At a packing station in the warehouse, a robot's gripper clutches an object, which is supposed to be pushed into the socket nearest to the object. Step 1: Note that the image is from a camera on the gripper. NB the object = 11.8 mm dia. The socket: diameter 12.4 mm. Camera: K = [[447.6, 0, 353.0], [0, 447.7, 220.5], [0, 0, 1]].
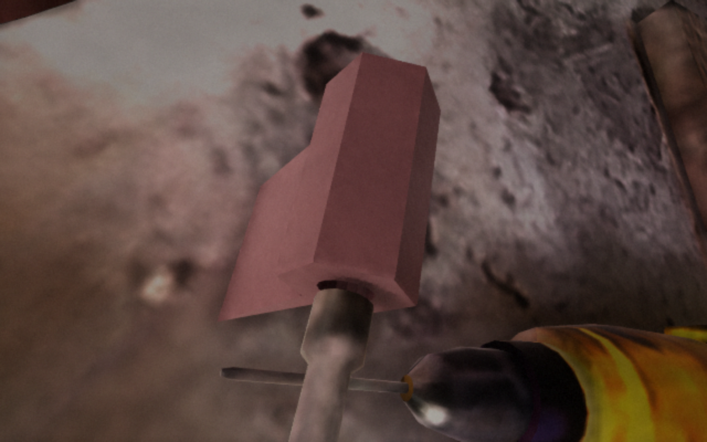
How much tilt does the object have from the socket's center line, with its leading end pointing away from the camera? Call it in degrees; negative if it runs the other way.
+9
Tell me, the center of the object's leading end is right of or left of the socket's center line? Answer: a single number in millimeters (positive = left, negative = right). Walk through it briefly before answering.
Leading end at [344, 303], socket at [345, 291]
Gap along the axis ≈ 4.0 mm
Pushed straight in, it lands at [347, 284]
Its miss has a component of 0.8 px right
Scale that way ≈ 4.84 px/mm
Offset = 0.8 / 4.84 = 0.2 mm
Answer: -0.2
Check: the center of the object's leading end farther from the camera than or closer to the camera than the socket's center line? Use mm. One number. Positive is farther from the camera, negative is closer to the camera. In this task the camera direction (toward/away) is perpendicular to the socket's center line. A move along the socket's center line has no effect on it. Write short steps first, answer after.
Leading end at [344, 303], socket at [345, 291]
Gap along the axis ≈ 4.0 mm
Pushed straight in, it lands at [347, 284]
Its miss has a component of 6.8 px closer to the camera
Scale that way ≈ 1.48 px/mm
Offset = 6.8 / 1.48 = 4.6 mm
Answer: -4.6
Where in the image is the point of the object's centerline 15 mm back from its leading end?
[327, 379]
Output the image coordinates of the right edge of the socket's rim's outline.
[375, 296]
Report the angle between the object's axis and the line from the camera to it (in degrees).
66
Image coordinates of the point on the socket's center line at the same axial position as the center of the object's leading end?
[342, 309]
